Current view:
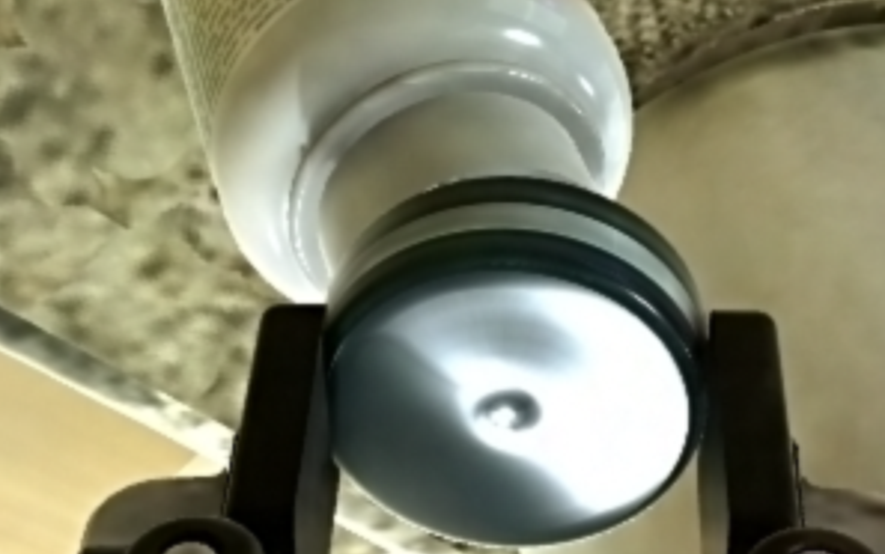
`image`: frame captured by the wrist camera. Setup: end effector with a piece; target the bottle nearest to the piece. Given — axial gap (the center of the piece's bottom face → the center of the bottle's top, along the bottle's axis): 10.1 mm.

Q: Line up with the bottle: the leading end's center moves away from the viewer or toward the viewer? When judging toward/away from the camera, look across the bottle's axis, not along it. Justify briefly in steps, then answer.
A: Leading end at (514, 331), bottle at (484, 284)
Gap along the axis ≈ 10.1 mm
Pushed straight on, it lands at (488, 272)
Its miss has a component of 10.0 px toward the viewer
Scale that way ≈ 6.68 px/mm
Offset = 10.0 / 6.68 = 1.5 mm
Final answer: Away

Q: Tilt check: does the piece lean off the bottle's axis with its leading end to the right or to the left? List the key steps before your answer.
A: Leading end at (514, 331)
10 mm back along its center line: (509, 393)
If it were straight, that would be at (541, 395)
The difference has a component of 29.3 px to the left
At about 9.81 px/mm, that's 29.3 / 9.81 = 3.0 mm
Its back end leans asin(3.0 / 10) = 17° that way, so its leading end points to the right
Final answer: Right

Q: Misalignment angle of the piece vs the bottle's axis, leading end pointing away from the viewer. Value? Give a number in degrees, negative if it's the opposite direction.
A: 9
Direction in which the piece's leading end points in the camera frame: [0.07, -0.65, 0.75]
